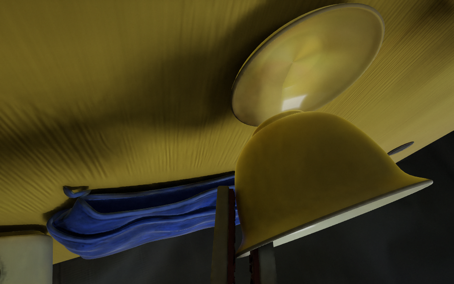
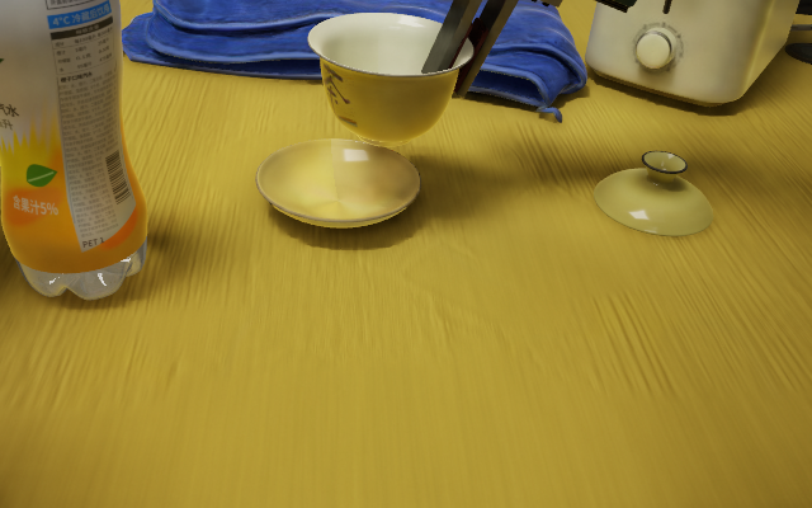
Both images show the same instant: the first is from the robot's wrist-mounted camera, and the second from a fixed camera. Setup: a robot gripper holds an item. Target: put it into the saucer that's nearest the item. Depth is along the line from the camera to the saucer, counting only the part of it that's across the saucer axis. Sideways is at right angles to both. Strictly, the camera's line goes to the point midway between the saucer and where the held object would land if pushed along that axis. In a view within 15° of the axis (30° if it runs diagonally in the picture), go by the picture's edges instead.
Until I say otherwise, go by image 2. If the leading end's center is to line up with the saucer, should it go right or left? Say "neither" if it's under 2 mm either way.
Left
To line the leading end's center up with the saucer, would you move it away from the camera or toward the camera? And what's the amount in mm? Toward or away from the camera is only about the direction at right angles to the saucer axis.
Toward, 11.1 mm
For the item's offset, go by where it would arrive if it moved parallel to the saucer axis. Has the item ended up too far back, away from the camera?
Yes
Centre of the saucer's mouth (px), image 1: (304, 81)
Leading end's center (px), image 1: (278, 128)
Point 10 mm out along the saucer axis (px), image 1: (312, 93)
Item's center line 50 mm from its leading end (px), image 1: (321, 213)
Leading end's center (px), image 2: (384, 133)
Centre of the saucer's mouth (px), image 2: (339, 176)
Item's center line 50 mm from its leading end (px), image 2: (390, 51)
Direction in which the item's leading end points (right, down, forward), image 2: [-0.08, 0.81, 0.58]
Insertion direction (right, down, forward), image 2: [-0.07, 0.82, 0.57]
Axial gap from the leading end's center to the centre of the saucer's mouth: 23.6 mm
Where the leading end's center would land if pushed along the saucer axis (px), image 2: (382, 169)
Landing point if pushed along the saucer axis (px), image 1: (262, 96)
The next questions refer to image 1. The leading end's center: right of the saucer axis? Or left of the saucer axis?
Left
